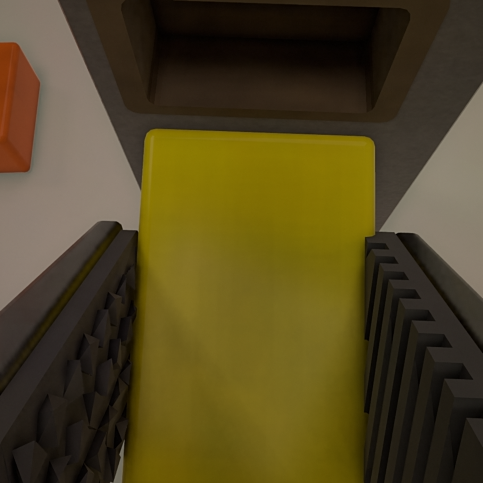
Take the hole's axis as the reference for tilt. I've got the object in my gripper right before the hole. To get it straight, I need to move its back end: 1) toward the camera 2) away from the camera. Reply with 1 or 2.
1

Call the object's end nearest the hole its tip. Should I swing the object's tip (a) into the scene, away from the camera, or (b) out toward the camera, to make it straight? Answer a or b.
a

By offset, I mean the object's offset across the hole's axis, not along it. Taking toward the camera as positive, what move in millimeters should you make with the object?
9.8 mm

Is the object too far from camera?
Yes
